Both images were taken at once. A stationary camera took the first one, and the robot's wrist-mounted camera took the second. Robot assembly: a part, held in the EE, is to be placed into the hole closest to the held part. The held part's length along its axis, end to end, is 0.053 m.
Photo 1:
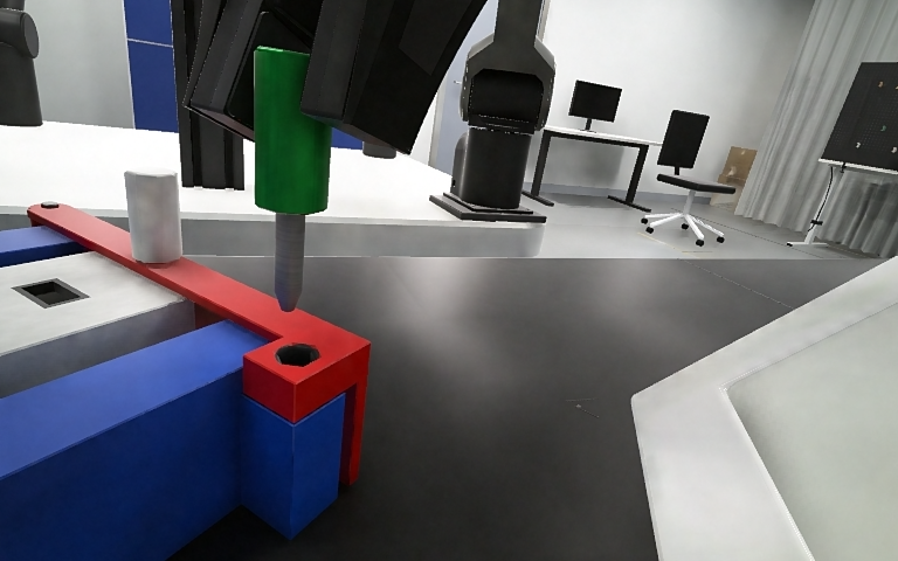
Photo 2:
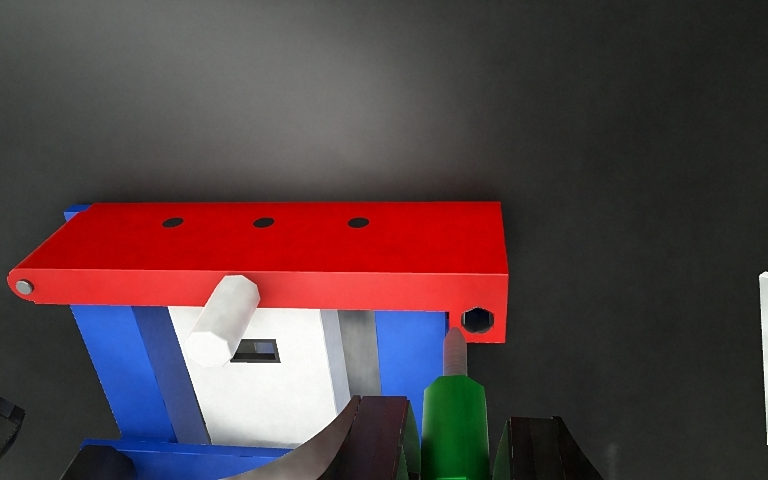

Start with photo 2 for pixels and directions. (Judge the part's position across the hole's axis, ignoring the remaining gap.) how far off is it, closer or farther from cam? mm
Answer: closer, 2.9 mm

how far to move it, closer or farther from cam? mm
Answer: farther, 2.9 mm

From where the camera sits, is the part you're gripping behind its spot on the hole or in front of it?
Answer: In front

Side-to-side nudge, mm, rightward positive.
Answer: 6.2 mm
